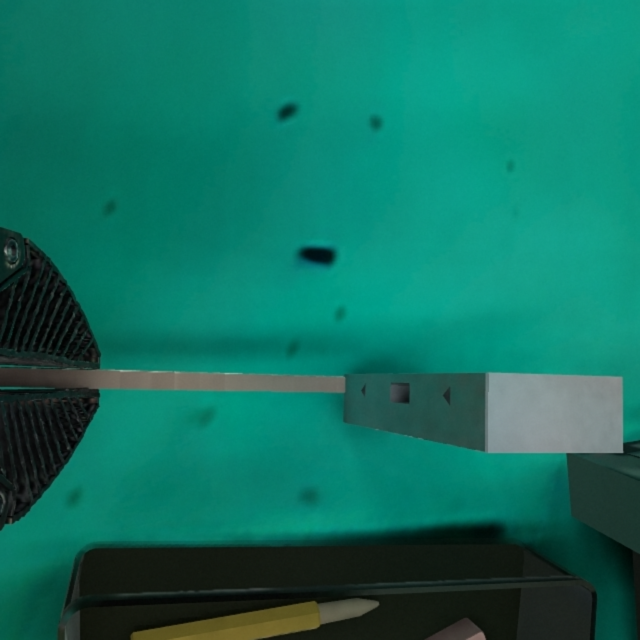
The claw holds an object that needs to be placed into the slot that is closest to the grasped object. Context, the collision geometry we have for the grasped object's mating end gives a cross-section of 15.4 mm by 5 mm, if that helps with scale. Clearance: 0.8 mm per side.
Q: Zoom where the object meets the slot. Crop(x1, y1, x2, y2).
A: crop(150, 190, 460, 500)
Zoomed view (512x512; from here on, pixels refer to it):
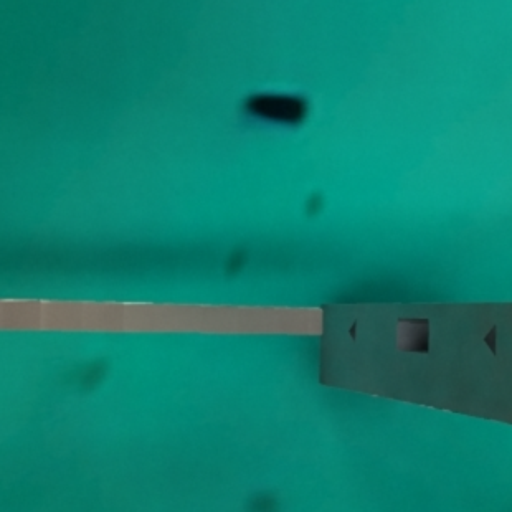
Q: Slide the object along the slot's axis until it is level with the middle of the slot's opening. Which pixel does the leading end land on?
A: (417, 323)
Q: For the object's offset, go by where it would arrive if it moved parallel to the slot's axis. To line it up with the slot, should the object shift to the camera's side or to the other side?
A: the other side
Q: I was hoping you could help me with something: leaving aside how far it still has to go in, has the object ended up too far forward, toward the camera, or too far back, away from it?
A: forward
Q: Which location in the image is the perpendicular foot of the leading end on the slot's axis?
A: (301, 332)
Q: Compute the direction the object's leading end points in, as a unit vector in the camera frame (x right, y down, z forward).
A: [0.88, 0.06, 0.47]
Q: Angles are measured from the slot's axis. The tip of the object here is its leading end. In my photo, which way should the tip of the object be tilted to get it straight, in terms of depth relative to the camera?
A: Toward the camera
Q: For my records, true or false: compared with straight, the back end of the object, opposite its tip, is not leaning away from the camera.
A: True
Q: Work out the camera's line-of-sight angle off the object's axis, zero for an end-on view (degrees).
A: 60°
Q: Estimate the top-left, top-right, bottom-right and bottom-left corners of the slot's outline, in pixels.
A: (397, 318), (429, 318), (428, 353), (396, 350)
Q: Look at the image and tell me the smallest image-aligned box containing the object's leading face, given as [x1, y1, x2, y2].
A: [286, 307, 325, 334]
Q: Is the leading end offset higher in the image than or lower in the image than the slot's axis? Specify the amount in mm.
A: Higher, 2.3 mm
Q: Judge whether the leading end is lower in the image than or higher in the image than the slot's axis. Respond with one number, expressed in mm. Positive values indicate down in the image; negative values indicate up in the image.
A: -2.3
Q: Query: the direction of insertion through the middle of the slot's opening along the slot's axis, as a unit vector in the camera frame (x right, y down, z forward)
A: [0.96, 0.05, 0.26]
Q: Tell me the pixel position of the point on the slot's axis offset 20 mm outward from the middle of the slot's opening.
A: (316, 332)
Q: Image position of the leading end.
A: (305, 320)
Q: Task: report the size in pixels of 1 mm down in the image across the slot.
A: 5.0
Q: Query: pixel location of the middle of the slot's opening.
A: (412, 335)
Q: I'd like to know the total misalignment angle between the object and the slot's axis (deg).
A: 13°
